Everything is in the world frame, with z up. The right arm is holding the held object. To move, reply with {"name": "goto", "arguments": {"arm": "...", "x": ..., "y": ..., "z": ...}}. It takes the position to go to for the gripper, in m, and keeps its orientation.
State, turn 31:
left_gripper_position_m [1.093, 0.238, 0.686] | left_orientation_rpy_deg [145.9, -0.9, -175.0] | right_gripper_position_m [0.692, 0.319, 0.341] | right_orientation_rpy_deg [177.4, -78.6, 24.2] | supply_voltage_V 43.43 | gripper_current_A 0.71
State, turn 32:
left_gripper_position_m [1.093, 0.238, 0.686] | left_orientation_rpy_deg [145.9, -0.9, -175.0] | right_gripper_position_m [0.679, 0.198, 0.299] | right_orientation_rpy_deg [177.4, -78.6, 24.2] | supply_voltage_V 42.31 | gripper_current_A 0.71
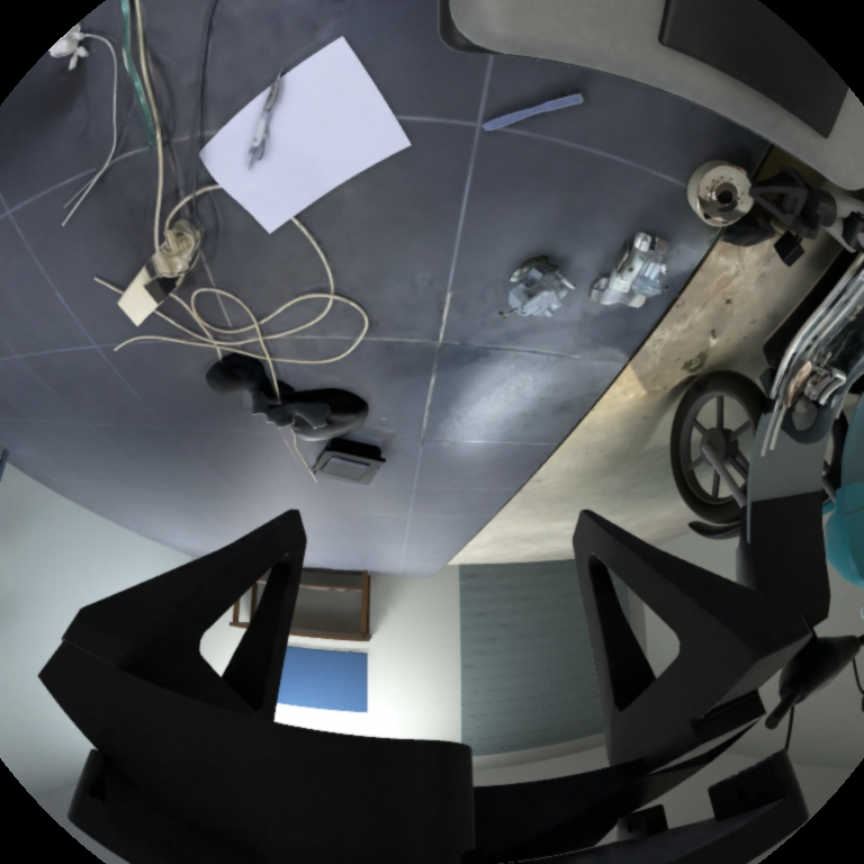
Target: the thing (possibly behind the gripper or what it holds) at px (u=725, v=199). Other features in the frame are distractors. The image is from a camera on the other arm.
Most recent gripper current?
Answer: 0.71 A
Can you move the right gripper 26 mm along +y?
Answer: {"name": "goto", "arguments": {"arm": "right", "x": 0.679, "y": 0.224, "z": 0.299}}
